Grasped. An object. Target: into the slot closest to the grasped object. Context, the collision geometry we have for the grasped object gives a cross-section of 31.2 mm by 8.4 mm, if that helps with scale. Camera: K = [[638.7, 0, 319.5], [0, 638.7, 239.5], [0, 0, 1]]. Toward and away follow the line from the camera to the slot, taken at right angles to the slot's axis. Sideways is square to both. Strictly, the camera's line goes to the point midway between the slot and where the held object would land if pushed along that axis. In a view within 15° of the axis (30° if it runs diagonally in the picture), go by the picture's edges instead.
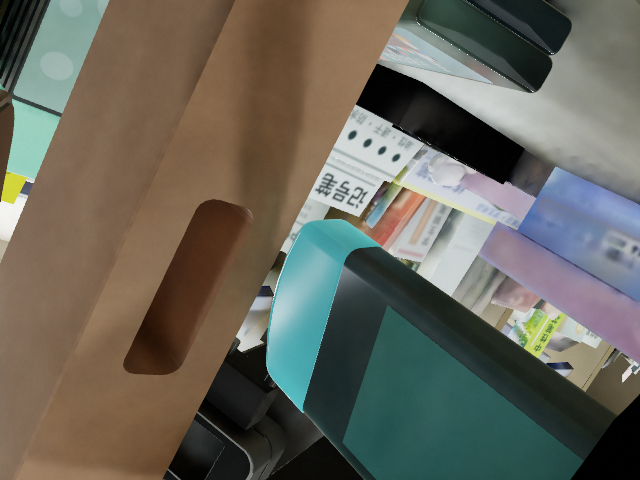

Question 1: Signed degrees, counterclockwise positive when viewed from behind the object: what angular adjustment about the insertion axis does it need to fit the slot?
-16.4

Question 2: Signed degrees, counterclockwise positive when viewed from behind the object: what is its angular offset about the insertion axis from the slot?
+16.4

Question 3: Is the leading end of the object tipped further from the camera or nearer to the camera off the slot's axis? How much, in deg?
1.0° further
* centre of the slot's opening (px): (188, 291)
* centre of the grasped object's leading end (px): (290, 286)
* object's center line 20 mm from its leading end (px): (362, 352)
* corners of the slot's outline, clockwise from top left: (202, 194), (258, 211), (176, 375), (117, 373)
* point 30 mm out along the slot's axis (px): (282, 400)
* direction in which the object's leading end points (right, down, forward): [-0.58, -0.45, 0.68]
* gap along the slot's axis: 10.4 mm
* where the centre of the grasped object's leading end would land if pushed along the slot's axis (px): (258, 257)
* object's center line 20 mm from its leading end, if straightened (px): (363, 354)
